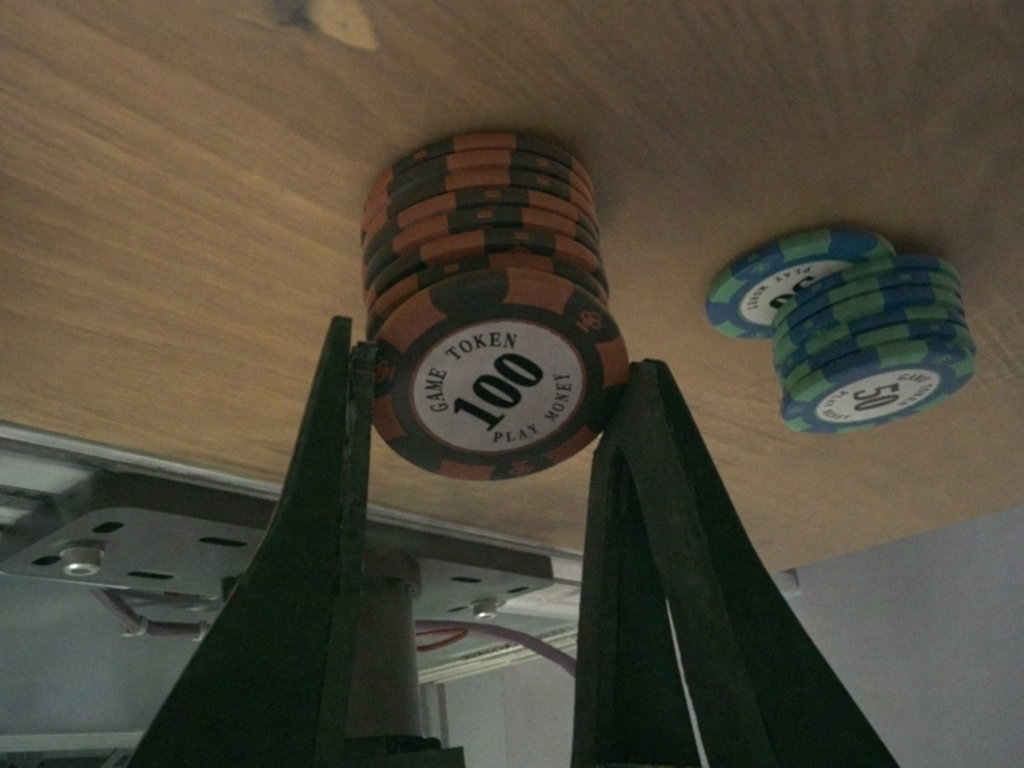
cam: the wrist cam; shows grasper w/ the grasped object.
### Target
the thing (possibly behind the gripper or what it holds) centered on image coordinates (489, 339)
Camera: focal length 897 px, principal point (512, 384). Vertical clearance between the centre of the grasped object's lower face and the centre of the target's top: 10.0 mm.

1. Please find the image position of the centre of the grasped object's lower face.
(496, 376)
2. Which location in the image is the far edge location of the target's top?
(496, 391)
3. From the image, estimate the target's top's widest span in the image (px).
246 px
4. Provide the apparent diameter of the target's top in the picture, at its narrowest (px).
118 px
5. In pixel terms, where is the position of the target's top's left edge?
(366, 355)
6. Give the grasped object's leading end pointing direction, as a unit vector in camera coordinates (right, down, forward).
[-0.13, -0.65, 0.75]
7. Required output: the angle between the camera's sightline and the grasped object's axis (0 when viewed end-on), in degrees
40.6°
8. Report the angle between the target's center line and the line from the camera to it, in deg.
61.6°
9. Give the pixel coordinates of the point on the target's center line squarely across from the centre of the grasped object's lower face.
(496, 394)
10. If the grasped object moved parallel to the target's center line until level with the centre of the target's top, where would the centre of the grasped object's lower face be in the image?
(488, 319)
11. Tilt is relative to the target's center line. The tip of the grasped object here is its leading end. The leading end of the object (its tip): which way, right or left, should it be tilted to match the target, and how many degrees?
Right, 1.8°
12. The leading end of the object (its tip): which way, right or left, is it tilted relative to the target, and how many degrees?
Left, 1.8°
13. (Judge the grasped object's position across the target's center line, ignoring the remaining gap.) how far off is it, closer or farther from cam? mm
closer, 6.4 mm
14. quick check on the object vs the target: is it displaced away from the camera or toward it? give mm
toward the camera, 6.4 mm
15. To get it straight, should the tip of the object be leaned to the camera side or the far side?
Lean it 23.4° to the camera side.
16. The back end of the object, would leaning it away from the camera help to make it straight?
Yes
